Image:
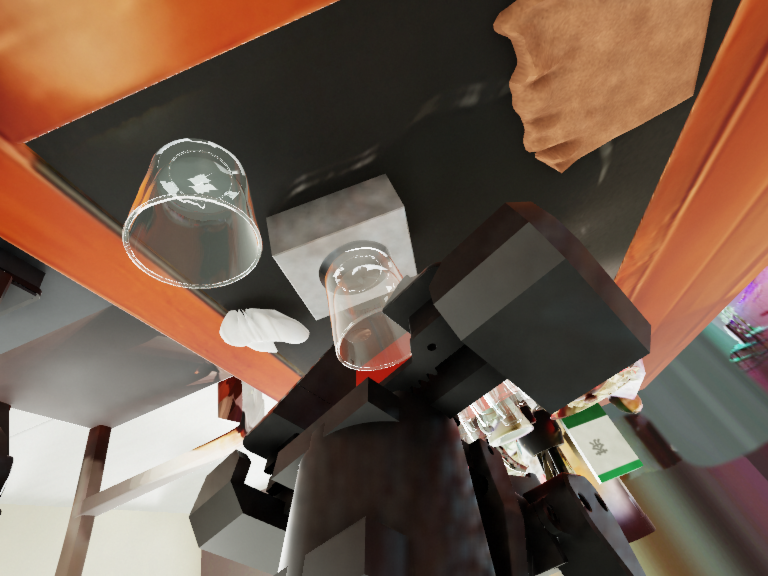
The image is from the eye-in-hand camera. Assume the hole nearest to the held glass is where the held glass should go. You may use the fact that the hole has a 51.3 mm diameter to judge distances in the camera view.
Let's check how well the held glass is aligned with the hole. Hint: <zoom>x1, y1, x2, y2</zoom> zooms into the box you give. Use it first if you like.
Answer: <zoom>270, 180, 460, 370</zoom>
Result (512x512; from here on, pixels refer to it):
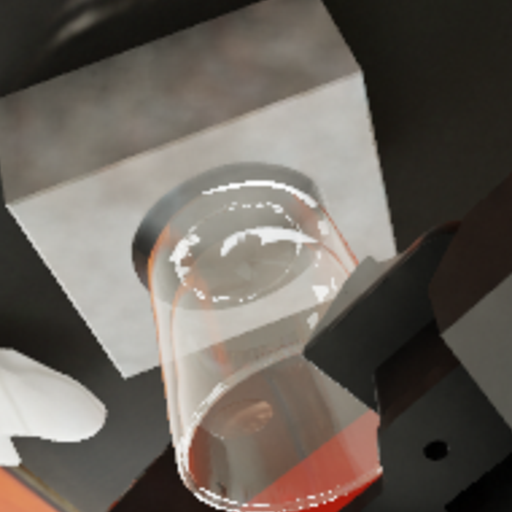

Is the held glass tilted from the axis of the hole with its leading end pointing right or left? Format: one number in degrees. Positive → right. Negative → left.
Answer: -1.2

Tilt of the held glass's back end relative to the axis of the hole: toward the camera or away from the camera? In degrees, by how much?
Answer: toward, 4.7 deg

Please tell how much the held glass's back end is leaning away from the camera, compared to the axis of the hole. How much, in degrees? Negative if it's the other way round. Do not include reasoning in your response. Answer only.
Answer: -4.7

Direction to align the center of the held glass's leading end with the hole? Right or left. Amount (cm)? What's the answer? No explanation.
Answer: left, 0.1 cm

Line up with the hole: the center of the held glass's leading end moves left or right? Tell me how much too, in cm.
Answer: left, 0.1 cm
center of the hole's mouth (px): x=232, y=241
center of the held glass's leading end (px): x=238, y=252
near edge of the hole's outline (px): x=206, y=169
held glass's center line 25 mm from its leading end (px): x=266, y=322
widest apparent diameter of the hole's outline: 205 px
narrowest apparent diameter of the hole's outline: 139 px
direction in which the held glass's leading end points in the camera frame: [-0.31, -0.67, 0.67]
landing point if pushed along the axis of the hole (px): x=234, y=240
